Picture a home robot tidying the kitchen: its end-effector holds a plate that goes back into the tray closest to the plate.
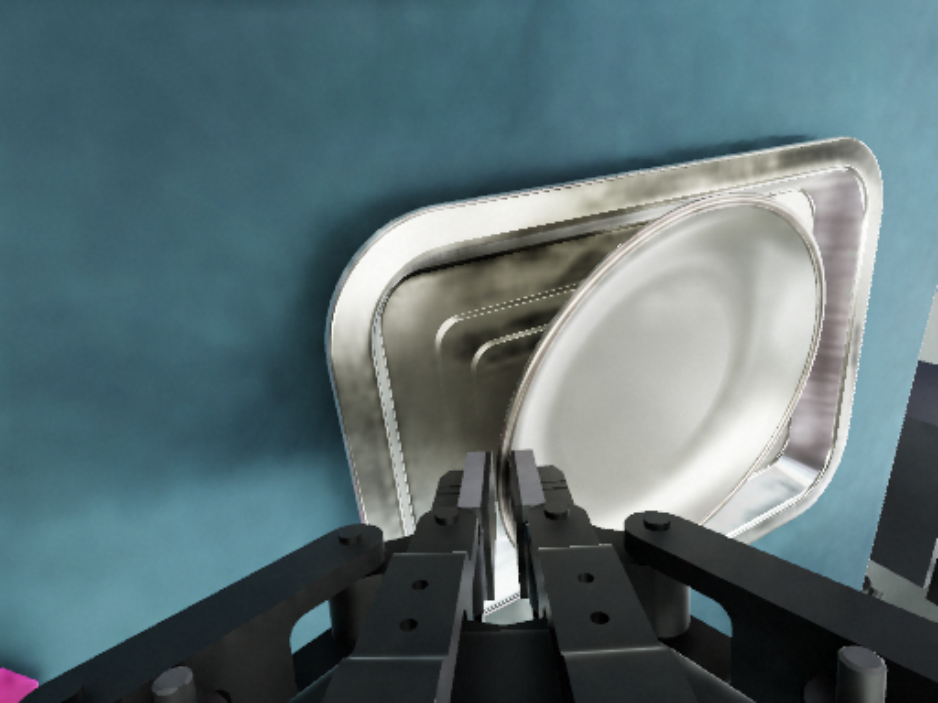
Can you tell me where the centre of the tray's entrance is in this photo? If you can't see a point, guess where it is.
x=672, y=411

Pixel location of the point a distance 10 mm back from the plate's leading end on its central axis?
x=671, y=404

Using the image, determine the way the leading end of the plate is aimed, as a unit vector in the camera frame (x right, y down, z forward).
[-0.48, -0.41, 0.78]

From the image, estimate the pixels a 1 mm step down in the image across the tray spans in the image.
2.6

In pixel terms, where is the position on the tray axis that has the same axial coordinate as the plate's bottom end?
x=697, y=422

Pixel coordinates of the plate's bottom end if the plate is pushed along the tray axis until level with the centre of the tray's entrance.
x=624, y=379

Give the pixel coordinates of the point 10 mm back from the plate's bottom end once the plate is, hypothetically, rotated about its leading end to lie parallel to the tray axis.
x=671, y=400

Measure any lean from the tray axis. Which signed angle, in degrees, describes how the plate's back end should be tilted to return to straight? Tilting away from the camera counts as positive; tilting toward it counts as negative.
-5°

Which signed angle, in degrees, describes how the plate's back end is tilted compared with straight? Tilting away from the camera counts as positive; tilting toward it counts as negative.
+5°

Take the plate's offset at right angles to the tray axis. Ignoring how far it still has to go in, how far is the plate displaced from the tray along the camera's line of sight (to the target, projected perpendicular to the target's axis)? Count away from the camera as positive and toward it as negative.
-31.6 mm

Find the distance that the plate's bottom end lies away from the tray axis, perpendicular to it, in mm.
31.8 mm
